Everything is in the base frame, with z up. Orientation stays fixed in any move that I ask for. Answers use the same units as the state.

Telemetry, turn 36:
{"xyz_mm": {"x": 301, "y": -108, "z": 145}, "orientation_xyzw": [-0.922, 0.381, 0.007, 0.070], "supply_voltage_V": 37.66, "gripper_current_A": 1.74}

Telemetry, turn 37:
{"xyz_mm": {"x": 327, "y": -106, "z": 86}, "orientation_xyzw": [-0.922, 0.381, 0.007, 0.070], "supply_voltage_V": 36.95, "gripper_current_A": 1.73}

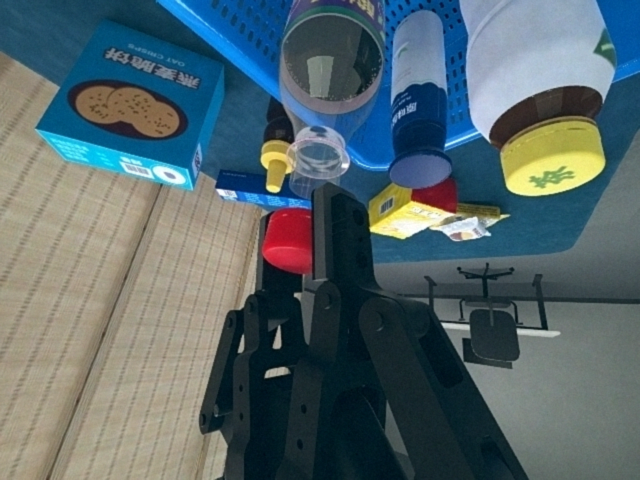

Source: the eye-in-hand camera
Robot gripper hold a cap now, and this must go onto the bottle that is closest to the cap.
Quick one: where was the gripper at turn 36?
{"x": 301, "y": -108, "z": 145}
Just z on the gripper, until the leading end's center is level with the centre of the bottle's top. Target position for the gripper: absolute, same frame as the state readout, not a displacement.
{"x": 327, "y": -106, "z": 62}
